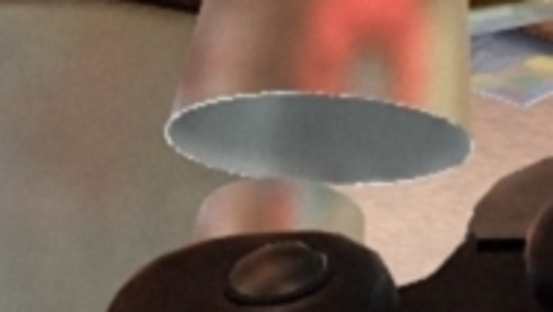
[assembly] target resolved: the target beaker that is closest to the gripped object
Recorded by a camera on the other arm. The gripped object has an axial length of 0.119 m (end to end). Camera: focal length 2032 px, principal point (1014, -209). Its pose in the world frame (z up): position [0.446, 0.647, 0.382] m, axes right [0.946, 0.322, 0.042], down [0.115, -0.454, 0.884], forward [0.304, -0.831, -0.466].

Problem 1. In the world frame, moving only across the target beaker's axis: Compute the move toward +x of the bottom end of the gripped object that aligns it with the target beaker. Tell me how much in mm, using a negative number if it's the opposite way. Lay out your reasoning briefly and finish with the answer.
Move to the right ≈ 10.2 mm, along [1.00, 0.00, 0.00]
Move away from the viewer ≈ -0.4 mm, along [0.00, -1.00, 0.00]
x: 10.2 × 1.0 + -0.4 × 0.0 = 10.2 mm
Answer: 10.2

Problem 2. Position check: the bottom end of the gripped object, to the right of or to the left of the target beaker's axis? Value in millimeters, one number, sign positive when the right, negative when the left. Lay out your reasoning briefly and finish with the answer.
Leading end at (285, 206), target beaker at (322, 142)
Gap along the axis ≈ 25.6 mm
Pushed straight in, it lands at (294, 140)
Its miss has a component of 28.4 px to the left
Scale that way ≈ 2.77 px/mm
Offset = 28.4 / 2.77 = 10.3 mm
Answer: -10.3

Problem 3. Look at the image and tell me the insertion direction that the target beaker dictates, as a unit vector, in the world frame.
[0.00, 0.00, -1.00]

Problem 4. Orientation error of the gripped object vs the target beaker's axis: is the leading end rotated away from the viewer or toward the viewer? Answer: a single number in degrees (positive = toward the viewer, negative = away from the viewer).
-7

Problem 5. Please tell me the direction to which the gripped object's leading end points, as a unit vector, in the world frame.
[0.04, -0.13, -0.99]

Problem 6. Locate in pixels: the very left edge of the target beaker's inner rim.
(167, 132)

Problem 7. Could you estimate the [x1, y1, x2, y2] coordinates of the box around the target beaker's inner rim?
[168, 93, 471, 184]

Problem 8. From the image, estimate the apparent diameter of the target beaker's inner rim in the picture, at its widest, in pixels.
303 px

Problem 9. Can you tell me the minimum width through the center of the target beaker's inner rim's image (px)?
90 px

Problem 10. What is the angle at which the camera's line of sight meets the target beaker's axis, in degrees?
72°

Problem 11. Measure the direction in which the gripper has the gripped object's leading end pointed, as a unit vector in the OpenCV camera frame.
[-0.05, -0.81, 0.58]

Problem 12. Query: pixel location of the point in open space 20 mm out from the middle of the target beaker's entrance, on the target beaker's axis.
(316, 193)
